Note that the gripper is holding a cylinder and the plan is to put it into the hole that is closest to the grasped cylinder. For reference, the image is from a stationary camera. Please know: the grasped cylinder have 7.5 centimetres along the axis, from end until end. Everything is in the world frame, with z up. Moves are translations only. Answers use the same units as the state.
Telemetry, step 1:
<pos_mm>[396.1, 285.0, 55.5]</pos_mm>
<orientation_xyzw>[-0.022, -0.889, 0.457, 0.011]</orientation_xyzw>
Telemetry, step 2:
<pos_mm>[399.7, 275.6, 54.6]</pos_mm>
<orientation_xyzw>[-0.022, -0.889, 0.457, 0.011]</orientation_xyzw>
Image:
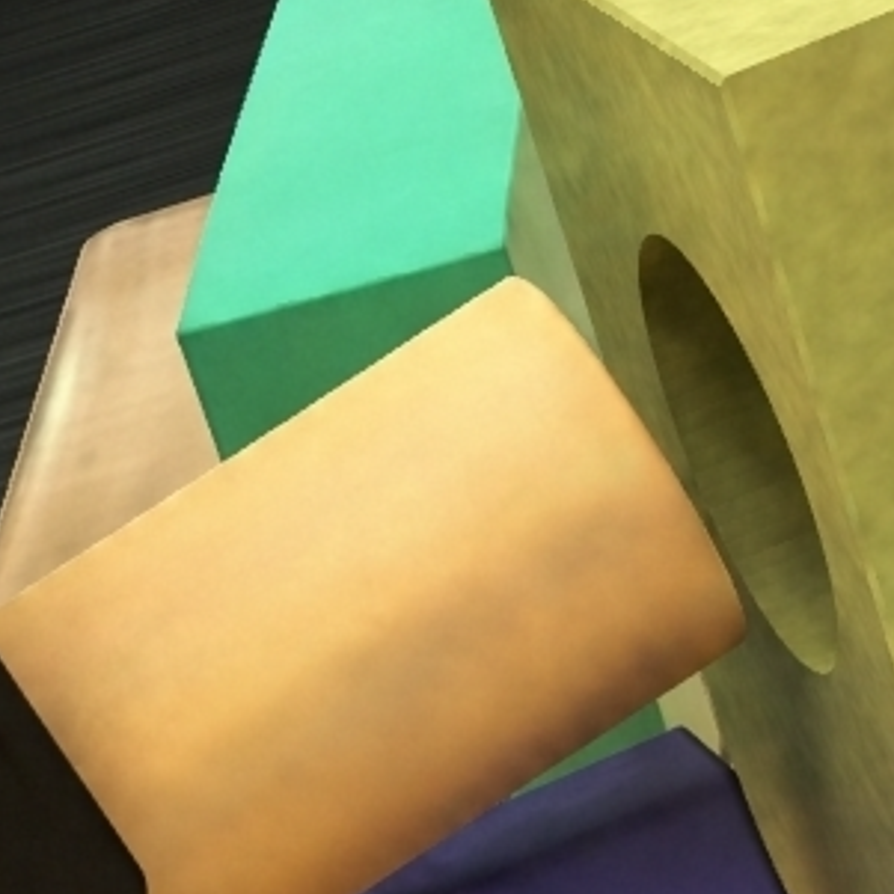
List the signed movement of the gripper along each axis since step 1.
[3.6, -9.4, -0.9]

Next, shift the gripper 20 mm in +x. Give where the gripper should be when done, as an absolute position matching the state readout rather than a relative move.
[419.7, 275.6, 54.6]
